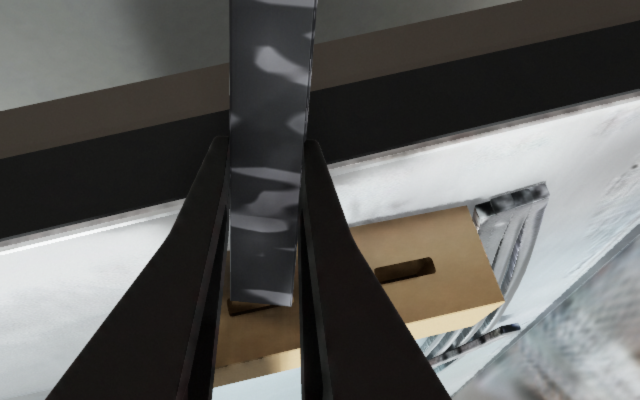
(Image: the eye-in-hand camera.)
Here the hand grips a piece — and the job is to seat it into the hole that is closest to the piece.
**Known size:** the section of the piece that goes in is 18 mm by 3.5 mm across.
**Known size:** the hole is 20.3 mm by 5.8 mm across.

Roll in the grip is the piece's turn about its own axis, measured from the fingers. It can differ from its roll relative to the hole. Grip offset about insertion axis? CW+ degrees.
+6°

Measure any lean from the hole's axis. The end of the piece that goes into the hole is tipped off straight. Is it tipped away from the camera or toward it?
toward

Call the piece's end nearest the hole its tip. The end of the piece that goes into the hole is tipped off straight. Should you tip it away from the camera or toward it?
away

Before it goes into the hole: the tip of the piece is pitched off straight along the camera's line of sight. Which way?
Toward the lens

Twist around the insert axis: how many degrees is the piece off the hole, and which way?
20°, clockwise

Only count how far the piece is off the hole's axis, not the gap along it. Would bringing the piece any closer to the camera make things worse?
Yes

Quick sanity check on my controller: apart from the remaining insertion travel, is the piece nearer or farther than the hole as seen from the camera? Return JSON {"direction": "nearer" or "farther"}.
{"direction": "nearer"}

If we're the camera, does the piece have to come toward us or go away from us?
away from us
